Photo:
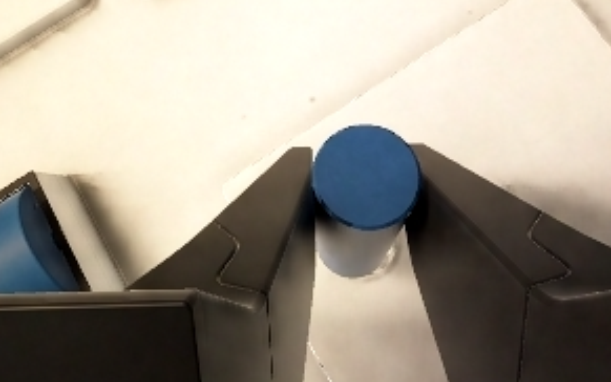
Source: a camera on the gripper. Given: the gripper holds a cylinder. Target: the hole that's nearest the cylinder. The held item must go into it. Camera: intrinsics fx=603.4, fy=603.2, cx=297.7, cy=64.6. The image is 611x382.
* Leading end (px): (351, 240)
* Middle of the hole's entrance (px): (362, 239)
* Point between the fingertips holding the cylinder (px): (348, 173)
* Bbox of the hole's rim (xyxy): [328, 205, 395, 274]
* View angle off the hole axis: 2°
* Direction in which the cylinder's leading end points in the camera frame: [0.03, 0.46, 0.89]
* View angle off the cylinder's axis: 11°
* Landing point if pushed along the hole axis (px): (352, 237)
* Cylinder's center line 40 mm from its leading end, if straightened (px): (348, 249)
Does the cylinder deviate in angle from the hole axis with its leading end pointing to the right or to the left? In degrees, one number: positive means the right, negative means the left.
-4
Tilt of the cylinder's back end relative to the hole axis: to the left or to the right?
Right
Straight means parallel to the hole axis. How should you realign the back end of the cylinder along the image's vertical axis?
Tilt it down
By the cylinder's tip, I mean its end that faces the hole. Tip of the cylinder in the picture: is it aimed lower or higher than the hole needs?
lower
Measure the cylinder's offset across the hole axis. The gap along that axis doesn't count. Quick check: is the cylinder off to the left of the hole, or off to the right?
It's off to the left.
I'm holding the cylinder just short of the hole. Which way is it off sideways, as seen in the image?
Left.
